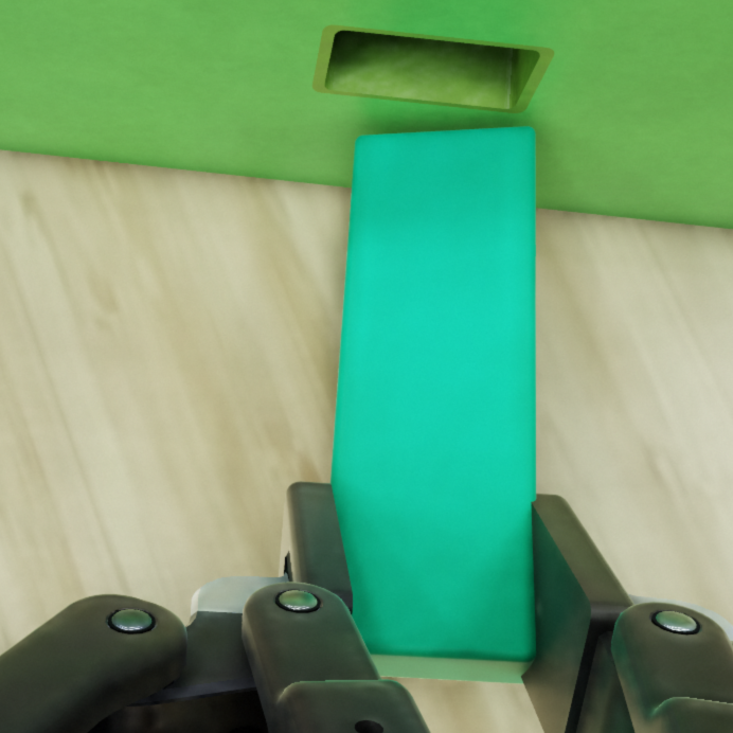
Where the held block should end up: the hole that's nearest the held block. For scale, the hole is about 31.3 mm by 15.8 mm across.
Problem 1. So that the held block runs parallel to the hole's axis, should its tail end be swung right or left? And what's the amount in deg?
left, 1°
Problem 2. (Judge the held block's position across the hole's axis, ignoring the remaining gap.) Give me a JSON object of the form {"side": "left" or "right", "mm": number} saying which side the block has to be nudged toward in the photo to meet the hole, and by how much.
{"side": "left", "mm": 3.6}
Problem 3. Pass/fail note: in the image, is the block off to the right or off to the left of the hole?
Off to the right
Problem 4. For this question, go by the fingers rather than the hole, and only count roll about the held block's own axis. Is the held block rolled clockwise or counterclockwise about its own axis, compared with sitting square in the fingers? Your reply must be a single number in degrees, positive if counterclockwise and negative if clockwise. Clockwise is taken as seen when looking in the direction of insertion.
+13
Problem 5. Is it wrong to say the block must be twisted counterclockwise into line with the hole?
Yes
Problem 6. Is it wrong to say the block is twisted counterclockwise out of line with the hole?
No
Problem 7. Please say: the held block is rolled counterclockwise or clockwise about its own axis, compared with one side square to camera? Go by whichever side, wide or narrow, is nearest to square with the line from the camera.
counterclockwise
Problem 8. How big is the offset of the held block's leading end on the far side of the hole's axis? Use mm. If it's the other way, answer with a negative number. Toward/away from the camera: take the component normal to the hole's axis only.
+18.6
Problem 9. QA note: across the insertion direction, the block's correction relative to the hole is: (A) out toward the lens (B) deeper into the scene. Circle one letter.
A
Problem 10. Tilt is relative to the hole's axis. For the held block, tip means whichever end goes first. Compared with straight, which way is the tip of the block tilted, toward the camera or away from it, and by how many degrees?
Away from the camera, 9°
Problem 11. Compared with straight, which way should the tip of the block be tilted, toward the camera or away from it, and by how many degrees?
Toward the camera, 9°
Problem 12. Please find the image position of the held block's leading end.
(444, 155)
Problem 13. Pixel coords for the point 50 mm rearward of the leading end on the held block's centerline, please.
(435, 414)
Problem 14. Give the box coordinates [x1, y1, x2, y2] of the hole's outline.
[323, 29, 542, 109]
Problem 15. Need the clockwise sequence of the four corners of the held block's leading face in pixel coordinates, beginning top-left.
(354, 132), (536, 121), (531, 177), (361, 185)
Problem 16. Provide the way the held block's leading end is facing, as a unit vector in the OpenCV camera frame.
[0.11, -0.92, 0.38]
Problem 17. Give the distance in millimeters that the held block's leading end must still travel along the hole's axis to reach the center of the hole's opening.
3.6 mm
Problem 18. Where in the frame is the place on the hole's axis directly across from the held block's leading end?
(426, 91)
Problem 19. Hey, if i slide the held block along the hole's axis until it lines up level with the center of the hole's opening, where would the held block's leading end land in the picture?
(445, 136)
